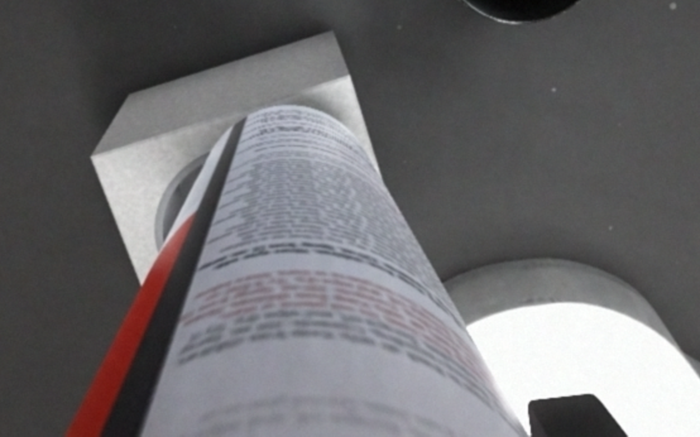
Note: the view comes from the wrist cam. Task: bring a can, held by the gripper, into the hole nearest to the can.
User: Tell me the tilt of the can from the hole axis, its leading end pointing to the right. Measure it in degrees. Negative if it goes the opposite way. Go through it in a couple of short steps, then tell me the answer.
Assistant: Leading end at (287, 193)
50 mm back along its center line: (289, 278)
If it were straight, that would be at (295, 345)
The difference has a component of 7.2 px to the left
At about 4.87 px/mm, that's 7.2 / 4.87 = 1.5 mm
Its back end leans asin(1.5 / 50) = 2° that way, so its leading end points to the right
=> +2

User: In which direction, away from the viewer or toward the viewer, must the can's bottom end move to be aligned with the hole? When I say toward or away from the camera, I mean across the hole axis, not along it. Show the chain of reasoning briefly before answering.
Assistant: Leading end at (287, 193), hole at (246, 229)
Gap along the axis ≈ 10.5 mm
Pushed straight in, it lands at (286, 172)
Its miss has a component of 56.0 px toward the viewer
Scale that way ≈ 2.87 px/mm
Offset = 56.0 / 2.87 = 19.5 mm
=> away

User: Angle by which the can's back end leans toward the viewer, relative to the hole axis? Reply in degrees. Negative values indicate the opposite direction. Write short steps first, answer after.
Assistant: If it were straight, the can would be seen about 34° from end-on
It's seen about 18° from end-on
Its back end leans 34 - 18 = 16° toward the viewer, so its leading end points away from the viewer
=> +16

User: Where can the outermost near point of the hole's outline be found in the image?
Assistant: (246, 151)

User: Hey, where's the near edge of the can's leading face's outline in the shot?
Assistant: (289, 103)

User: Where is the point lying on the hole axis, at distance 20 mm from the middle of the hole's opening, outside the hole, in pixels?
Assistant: (242, 277)

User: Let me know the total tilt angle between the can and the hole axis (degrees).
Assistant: 16
